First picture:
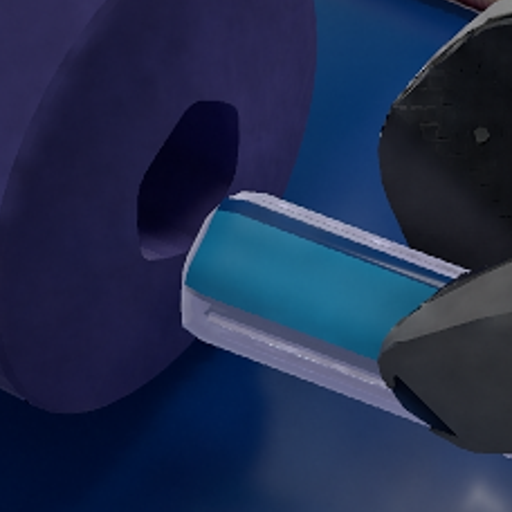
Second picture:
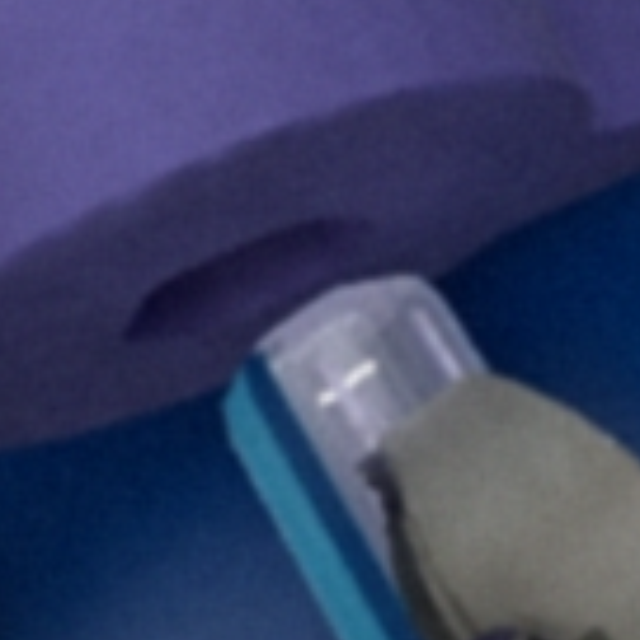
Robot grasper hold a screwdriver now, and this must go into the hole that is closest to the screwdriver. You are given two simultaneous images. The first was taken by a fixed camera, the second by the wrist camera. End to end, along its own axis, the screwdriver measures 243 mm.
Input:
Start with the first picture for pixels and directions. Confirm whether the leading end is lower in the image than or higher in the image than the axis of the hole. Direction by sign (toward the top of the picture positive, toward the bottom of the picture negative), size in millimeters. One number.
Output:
-8.7
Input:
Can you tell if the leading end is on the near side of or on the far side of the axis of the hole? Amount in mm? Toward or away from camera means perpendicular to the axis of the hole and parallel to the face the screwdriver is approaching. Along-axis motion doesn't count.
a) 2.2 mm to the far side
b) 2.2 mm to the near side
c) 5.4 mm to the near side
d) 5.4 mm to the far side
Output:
d
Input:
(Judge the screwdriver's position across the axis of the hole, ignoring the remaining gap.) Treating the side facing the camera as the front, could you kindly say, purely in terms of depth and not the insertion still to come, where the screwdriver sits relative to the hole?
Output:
Behind it
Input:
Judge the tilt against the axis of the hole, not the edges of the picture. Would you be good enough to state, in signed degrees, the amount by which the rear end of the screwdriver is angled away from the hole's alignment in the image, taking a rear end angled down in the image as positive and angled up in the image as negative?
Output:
-4°
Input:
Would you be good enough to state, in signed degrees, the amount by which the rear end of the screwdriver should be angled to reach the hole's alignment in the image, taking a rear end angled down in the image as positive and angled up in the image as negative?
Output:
+4°
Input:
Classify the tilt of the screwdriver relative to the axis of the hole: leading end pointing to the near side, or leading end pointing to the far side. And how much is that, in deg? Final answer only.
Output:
near side, 8 degrees
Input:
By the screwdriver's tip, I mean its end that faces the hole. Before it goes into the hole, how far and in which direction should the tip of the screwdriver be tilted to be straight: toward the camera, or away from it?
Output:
8° away from the camera
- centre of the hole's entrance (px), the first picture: (191, 181)
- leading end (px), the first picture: (202, 253)
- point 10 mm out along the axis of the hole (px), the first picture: (254, 209)
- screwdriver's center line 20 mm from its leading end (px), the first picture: (333, 302)
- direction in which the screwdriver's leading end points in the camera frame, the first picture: [-0.94, -0.35, 0.01]
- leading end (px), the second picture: (311, 323)
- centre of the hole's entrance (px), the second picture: (251, 280)
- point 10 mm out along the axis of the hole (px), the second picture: (290, 383)
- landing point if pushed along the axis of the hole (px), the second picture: (297, 287)
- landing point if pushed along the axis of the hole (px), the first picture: (180, 243)
